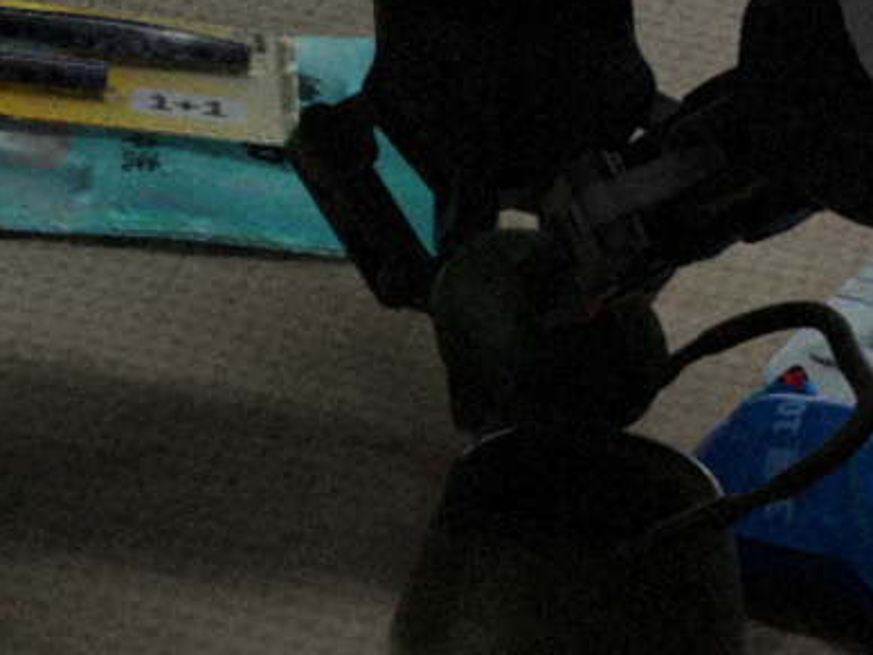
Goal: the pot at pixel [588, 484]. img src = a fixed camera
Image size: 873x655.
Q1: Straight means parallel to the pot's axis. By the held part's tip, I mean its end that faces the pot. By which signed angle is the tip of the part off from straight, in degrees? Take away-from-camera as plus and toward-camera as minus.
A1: +18°
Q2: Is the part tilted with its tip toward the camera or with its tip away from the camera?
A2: It's tilted 18° with its tip away from the camera.
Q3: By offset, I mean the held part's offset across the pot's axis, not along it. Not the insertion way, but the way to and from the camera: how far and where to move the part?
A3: 14.7 mm farther from the camera
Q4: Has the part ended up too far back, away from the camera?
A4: No
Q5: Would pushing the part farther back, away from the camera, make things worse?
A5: No
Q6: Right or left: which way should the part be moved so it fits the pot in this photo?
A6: right
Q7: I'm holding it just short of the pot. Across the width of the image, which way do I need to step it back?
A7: To the right.
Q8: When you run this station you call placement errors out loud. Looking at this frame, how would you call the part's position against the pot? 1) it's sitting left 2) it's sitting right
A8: 1
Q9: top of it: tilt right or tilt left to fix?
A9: left
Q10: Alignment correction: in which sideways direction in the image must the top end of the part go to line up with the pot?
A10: Left
